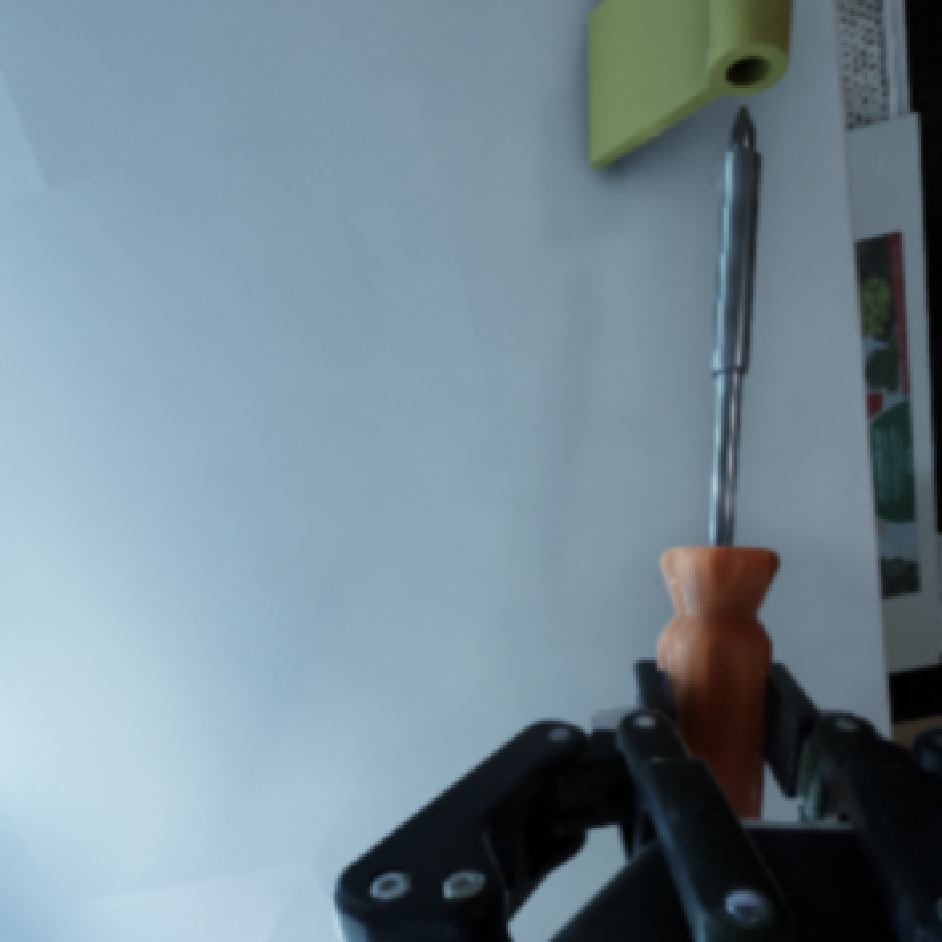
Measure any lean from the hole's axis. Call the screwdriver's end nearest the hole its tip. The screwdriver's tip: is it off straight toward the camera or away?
Away, by 7°.

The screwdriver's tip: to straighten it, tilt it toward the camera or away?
Toward, by 7°.

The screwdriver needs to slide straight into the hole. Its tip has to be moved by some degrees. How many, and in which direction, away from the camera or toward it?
7 degrees, toward the camera.
